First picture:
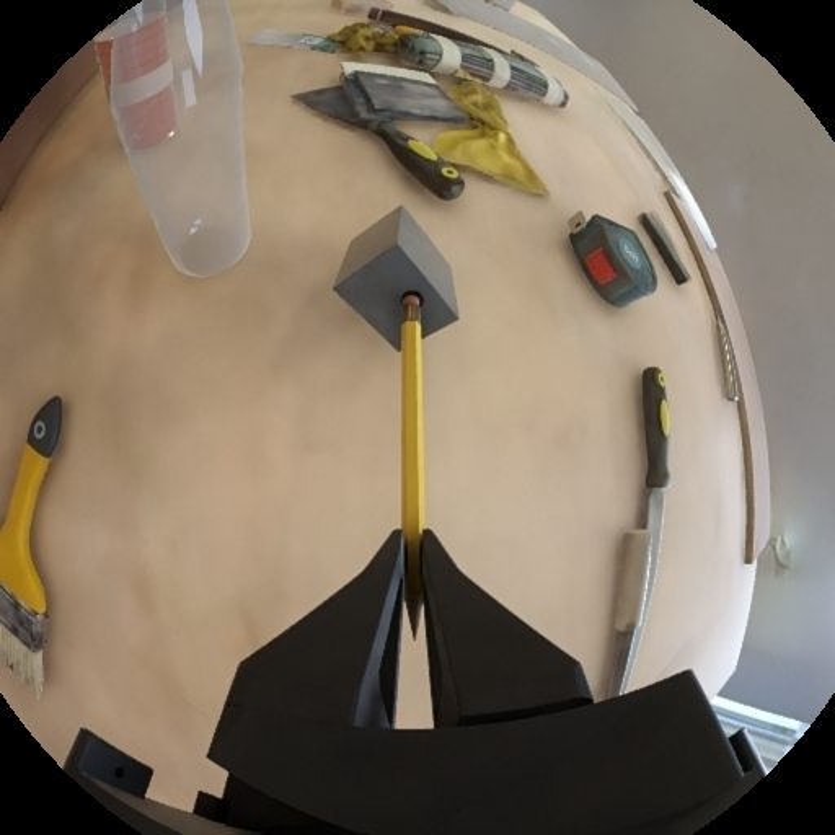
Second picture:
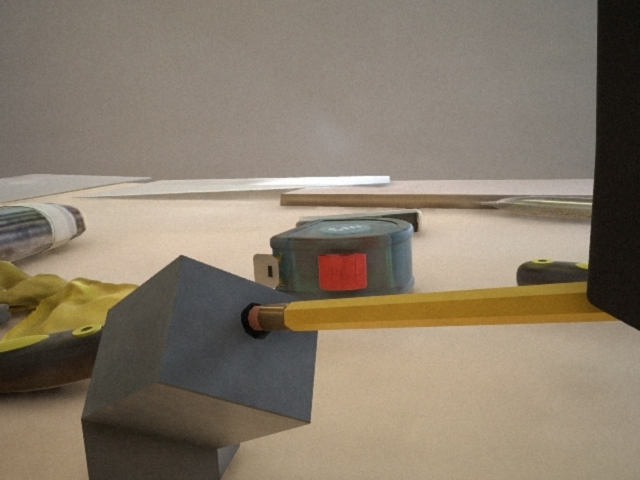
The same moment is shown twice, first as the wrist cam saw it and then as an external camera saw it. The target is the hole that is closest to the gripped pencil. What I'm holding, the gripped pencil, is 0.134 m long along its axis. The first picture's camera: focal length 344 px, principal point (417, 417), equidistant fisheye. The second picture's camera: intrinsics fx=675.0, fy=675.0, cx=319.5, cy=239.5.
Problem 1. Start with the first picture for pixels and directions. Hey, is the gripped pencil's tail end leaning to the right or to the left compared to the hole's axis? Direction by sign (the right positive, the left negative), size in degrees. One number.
1
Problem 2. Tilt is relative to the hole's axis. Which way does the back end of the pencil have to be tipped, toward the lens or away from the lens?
Toward the lens
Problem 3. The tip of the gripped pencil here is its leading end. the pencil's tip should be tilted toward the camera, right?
no
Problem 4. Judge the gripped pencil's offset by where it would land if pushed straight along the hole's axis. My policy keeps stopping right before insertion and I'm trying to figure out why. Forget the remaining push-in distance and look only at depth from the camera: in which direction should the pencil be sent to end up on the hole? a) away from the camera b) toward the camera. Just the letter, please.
a
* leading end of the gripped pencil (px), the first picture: (411, 300)
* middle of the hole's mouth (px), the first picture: (412, 300)
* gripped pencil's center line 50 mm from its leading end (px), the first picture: (411, 405)
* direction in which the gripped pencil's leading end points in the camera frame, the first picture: [-0.01, -0.94, 0.34]
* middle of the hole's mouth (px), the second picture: (257, 321)
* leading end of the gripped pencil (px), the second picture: (256, 318)
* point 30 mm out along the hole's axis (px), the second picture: (320, 289)
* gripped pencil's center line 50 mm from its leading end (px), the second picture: (404, 311)
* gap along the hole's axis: 1 mm
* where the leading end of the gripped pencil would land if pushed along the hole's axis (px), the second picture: (254, 319)
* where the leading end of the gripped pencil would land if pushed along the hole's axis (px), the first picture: (411, 298)
